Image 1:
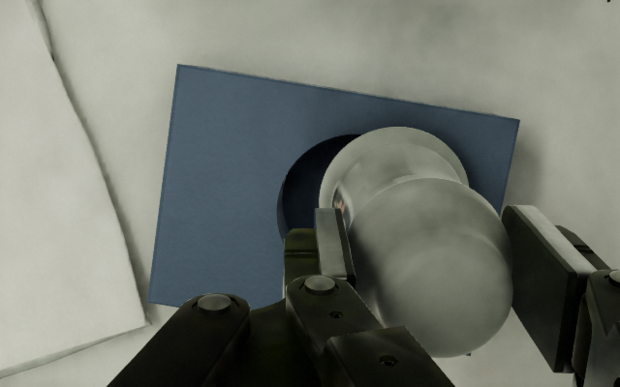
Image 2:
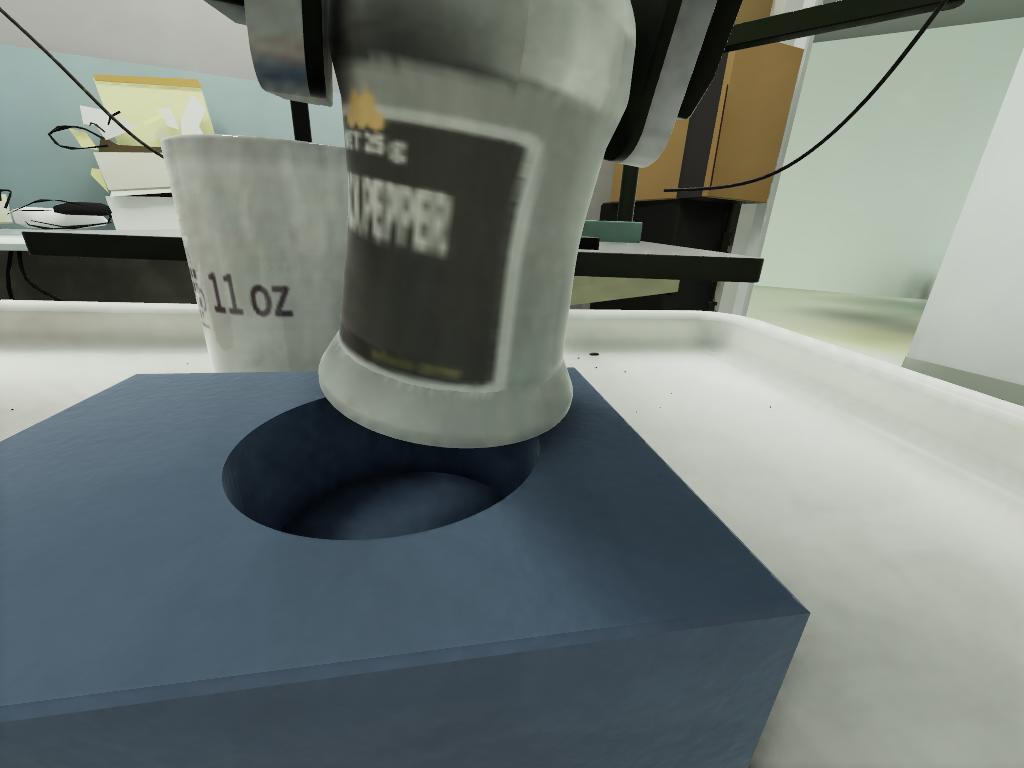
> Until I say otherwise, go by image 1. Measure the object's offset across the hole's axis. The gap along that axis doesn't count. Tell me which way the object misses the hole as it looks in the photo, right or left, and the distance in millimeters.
Right, 11 millimeters
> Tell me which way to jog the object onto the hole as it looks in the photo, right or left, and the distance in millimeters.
Left, 11 millimeters
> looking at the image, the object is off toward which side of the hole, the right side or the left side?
the right side
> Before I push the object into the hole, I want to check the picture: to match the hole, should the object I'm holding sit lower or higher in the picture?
lower
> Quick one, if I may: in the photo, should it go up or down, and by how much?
Down, 6 mm
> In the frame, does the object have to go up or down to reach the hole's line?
It has to go down in the frame.
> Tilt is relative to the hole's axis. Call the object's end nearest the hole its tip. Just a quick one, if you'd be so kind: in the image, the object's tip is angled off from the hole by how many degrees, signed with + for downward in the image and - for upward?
-8°
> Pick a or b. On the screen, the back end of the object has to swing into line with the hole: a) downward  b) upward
b
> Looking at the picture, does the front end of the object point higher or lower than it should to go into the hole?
higher
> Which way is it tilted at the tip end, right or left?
left
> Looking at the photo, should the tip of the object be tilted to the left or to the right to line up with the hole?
To the right.
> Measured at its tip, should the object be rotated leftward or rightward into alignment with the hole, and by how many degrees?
Rightward, 5°
